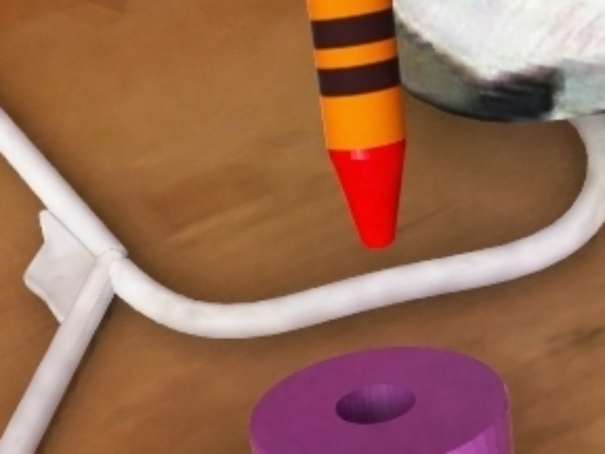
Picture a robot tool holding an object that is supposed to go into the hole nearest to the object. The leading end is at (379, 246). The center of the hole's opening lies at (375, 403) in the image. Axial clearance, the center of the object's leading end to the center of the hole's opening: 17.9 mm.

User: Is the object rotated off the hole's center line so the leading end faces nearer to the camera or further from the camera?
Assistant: Nearer
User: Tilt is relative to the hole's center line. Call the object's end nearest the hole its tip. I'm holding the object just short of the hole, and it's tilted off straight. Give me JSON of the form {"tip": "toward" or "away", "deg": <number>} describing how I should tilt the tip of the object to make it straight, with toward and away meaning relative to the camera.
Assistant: {"tip": "away", "deg": 5}
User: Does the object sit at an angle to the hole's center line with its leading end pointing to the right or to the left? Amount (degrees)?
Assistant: 1° left
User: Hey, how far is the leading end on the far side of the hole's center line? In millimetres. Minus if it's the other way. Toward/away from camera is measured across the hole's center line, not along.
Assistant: +1.4
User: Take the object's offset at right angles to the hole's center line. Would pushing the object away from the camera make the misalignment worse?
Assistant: Yes
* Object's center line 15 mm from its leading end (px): (362, 103)
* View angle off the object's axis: 74°
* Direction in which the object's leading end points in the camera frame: [0.17, 0.91, 0.38]
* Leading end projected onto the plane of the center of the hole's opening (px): (399, 394)
